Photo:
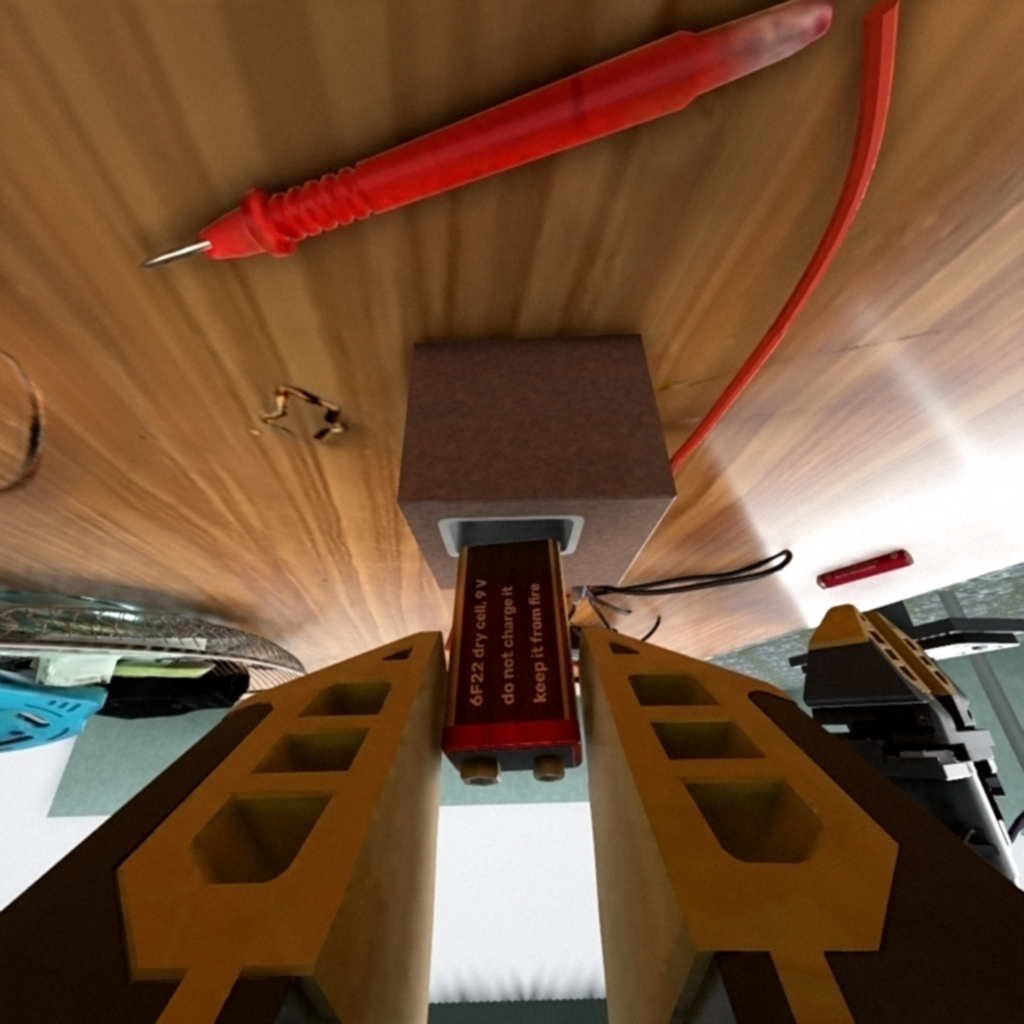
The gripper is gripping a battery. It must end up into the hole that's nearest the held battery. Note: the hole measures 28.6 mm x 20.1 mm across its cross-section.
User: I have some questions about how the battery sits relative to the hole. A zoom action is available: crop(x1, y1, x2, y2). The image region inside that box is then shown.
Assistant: crop(350, 440, 790, 880)
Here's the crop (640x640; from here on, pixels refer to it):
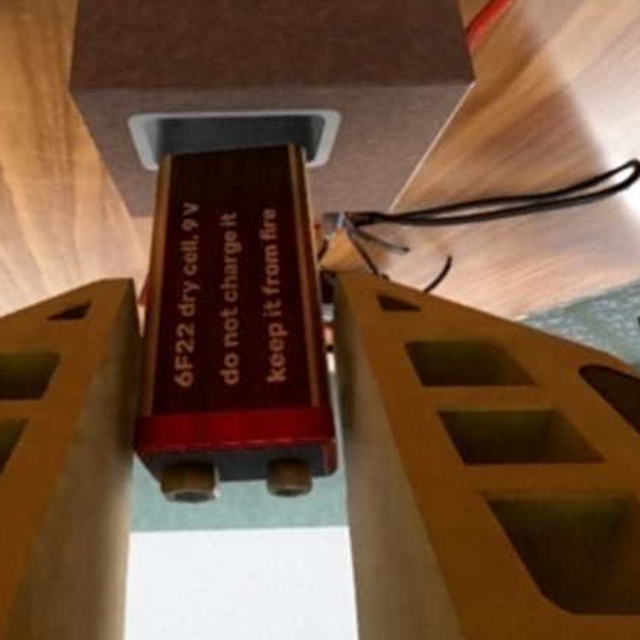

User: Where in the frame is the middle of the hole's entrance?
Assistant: (234, 143)

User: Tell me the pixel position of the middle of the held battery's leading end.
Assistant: (235, 175)

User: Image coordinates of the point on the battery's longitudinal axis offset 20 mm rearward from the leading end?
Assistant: (236, 280)

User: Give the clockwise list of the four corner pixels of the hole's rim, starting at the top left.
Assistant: (140, 118), (328, 113), (314, 163), (156, 168)

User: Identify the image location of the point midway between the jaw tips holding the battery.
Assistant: (235, 296)

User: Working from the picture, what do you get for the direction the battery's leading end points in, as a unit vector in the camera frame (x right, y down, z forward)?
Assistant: [-0.01, -0.72, 0.70]

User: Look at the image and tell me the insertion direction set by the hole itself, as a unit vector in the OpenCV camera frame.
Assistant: [-0.03, -0.89, 0.46]

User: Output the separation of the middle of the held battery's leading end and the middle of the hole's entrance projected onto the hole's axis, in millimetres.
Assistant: 3.3

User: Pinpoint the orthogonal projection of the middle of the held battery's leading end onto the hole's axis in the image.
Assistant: (235, 161)

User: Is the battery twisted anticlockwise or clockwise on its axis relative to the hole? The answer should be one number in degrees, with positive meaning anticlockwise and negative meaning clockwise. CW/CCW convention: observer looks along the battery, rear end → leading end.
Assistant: +6.8

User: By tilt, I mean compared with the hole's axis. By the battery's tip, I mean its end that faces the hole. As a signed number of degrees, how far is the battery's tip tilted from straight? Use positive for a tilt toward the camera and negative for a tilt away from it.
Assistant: -16.8°

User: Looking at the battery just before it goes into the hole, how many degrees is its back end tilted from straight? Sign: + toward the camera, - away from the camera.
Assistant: +16.8°

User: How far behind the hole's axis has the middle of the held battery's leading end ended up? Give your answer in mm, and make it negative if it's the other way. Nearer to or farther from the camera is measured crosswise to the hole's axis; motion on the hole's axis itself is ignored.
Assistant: +6.1

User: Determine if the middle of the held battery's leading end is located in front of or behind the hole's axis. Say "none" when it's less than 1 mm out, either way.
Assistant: behind

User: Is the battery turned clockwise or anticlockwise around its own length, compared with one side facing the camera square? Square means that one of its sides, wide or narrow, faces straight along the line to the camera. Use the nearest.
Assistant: anticlockwise

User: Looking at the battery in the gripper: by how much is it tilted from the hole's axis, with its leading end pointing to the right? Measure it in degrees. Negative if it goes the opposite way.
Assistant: +0.6

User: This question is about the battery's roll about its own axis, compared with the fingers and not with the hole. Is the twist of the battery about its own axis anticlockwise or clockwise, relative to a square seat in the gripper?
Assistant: anticlockwise

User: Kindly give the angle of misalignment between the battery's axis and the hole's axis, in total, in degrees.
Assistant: 16.8
